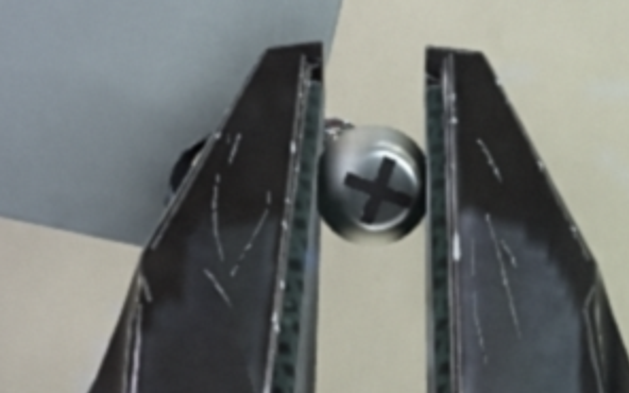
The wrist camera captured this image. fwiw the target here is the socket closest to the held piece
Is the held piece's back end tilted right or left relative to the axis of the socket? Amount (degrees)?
0°

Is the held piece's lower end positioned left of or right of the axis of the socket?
right

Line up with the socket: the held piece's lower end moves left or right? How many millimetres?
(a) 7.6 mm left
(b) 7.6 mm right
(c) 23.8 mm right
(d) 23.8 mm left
a

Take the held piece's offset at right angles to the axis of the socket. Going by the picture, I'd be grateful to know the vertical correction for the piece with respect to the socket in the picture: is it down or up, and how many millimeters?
Down, 3.5 mm

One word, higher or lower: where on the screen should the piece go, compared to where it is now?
lower

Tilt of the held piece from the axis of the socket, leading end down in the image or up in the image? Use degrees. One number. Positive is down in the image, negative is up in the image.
0

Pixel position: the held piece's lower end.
x=330, y=144

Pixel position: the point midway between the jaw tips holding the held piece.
x=375, y=58

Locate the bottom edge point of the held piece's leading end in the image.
x=330, y=174

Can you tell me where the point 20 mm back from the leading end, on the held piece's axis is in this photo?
x=368, y=181

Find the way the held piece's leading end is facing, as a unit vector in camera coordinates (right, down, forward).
[-0.13, 0.01, 0.99]

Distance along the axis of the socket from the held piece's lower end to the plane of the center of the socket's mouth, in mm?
Hard to tell from nearly end-on: about 0 to 12 mm. A look from the side would help.

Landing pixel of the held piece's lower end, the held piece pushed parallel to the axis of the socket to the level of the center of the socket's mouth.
x=328, y=142
